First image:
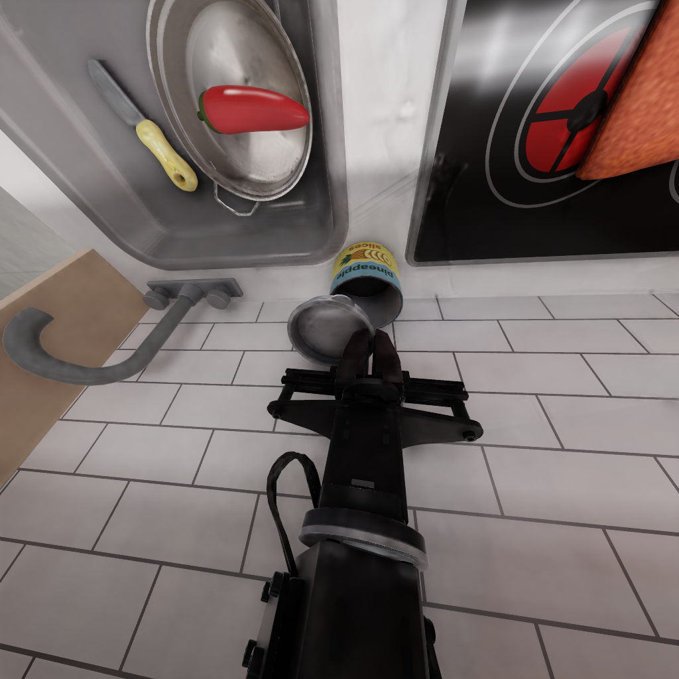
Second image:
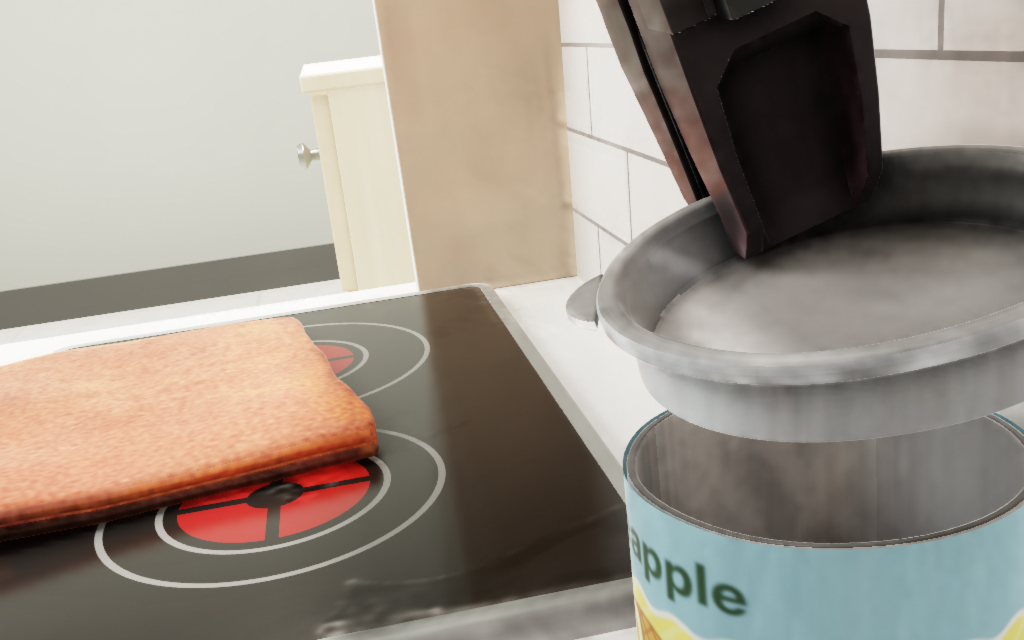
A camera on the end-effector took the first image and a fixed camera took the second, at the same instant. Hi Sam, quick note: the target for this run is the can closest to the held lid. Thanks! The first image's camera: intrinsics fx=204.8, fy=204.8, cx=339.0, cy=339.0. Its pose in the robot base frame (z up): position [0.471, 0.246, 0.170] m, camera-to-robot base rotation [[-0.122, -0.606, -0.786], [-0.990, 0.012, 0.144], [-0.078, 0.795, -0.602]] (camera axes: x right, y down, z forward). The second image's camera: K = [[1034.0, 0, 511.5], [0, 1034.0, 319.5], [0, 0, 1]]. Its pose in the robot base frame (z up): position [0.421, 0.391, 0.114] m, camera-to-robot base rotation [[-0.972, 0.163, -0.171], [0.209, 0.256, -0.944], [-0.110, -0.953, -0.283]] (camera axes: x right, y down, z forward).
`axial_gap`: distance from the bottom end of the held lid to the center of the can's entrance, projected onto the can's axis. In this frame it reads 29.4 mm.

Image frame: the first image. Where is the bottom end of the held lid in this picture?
(333, 329)
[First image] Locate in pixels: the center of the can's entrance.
(364, 307)
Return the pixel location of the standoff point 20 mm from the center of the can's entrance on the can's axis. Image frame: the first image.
(364, 324)
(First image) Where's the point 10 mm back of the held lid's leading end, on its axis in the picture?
(330, 337)
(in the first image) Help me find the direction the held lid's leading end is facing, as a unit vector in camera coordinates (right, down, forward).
[0.17, -0.66, 0.73]
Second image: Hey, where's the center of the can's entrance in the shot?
(822, 450)
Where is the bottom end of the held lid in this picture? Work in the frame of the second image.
(860, 320)
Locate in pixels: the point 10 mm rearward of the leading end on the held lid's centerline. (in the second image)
(849, 251)
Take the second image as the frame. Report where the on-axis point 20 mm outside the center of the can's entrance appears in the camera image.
(818, 333)
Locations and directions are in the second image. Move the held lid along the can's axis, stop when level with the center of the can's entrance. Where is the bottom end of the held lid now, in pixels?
(864, 521)
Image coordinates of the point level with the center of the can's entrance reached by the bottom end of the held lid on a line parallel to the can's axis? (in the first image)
(336, 302)
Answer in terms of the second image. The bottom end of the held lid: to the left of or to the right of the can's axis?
Right
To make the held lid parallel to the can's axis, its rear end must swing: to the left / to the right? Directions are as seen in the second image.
Right
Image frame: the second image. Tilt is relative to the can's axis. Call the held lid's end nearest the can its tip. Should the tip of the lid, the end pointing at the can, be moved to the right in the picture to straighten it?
No
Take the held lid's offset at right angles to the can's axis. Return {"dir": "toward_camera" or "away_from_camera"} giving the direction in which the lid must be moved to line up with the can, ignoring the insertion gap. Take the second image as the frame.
{"dir": "away_from_camera"}
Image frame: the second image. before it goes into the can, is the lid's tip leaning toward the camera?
no
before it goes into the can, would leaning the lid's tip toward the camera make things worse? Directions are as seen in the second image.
no
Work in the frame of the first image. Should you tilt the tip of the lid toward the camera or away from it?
toward
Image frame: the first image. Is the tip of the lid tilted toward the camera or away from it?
away
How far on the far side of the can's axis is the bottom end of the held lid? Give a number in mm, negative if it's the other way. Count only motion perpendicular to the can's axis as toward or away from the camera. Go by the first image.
-3.0
